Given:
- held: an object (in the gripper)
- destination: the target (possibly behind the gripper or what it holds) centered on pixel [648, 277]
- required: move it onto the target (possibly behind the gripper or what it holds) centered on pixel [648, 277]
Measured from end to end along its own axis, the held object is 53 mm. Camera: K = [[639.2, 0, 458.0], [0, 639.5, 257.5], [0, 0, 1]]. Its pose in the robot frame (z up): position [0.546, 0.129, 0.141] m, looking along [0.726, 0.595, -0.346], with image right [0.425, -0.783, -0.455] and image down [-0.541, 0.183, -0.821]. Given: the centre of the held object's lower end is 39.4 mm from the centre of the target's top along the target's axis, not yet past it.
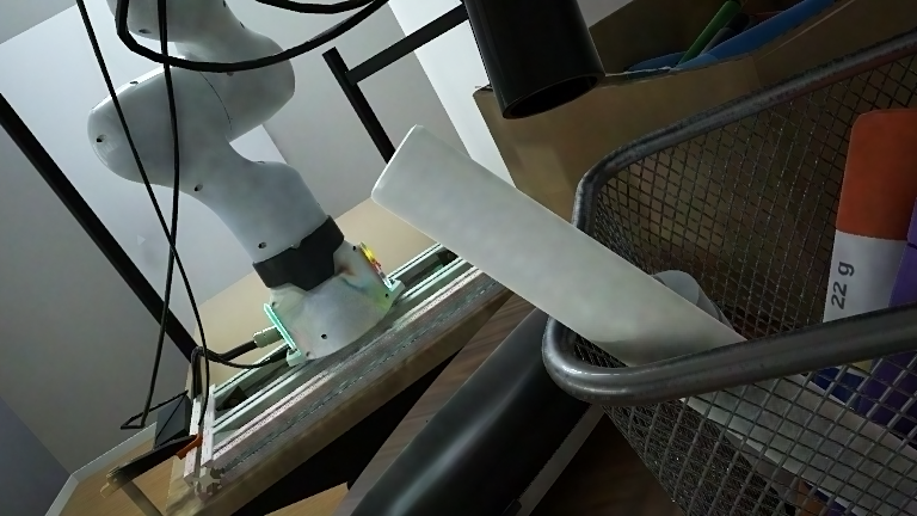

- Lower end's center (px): (553, 97)
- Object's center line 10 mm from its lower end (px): (533, 42)
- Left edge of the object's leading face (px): (502, 118)
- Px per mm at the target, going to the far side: 2.6
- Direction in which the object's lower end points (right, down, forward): [0.33, 0.94, -0.04]
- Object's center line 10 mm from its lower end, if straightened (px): (528, 42)
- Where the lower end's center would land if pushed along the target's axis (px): (636, 284)
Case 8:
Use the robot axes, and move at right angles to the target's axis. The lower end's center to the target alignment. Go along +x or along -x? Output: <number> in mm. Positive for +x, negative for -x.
1.6
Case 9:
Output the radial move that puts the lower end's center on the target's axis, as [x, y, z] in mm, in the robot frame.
[1.6, -2.1, 0.0]
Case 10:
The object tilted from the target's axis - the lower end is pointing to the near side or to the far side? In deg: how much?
24° to the near side
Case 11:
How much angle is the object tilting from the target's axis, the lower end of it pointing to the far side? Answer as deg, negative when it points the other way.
-24
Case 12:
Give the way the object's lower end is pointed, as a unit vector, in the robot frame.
[-0.40, -0.11, -0.91]
